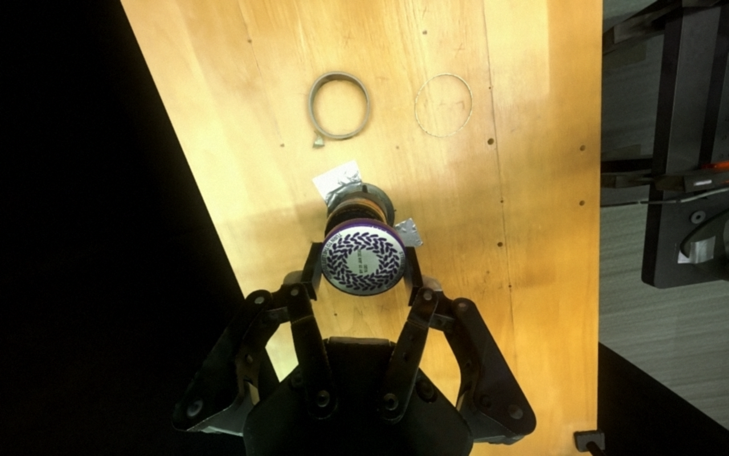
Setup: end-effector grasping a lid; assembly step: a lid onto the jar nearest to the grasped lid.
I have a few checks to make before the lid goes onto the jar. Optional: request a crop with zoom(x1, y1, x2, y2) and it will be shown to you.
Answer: zoom(300, 170, 450, 320)
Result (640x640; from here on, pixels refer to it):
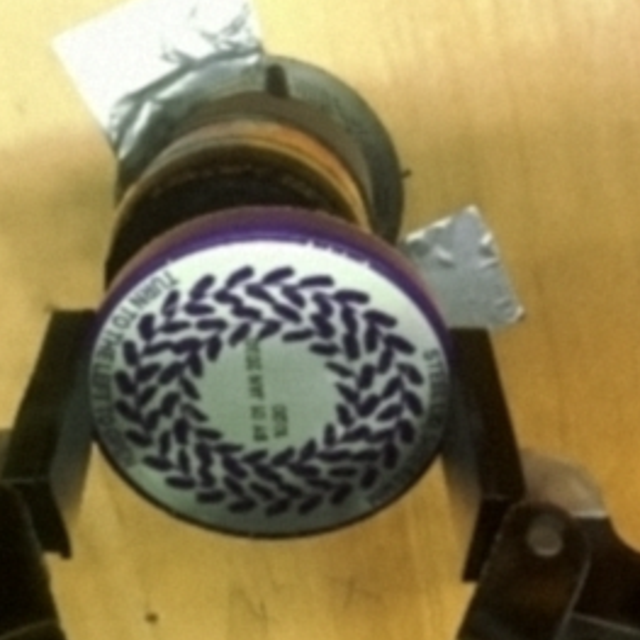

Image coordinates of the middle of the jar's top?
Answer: (230, 306)

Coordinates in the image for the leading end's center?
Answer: (269, 368)

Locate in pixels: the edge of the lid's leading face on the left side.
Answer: (90, 343)

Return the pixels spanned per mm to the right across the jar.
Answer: 4.4

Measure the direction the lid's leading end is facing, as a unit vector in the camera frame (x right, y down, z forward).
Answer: [0.02, -0.45, 0.89]

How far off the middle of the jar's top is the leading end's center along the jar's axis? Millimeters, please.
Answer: 40.7 mm

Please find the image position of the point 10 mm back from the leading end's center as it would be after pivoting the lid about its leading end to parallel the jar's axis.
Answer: (268, 389)

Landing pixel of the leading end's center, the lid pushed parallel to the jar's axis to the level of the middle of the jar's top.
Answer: (275, 303)

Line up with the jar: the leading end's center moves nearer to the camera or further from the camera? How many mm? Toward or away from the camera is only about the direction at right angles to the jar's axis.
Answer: further, 2.5 mm

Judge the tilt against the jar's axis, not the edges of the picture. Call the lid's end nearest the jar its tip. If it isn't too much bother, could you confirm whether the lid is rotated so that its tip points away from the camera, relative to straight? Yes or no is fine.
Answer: No

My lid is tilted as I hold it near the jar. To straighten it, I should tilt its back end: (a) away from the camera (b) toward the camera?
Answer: b
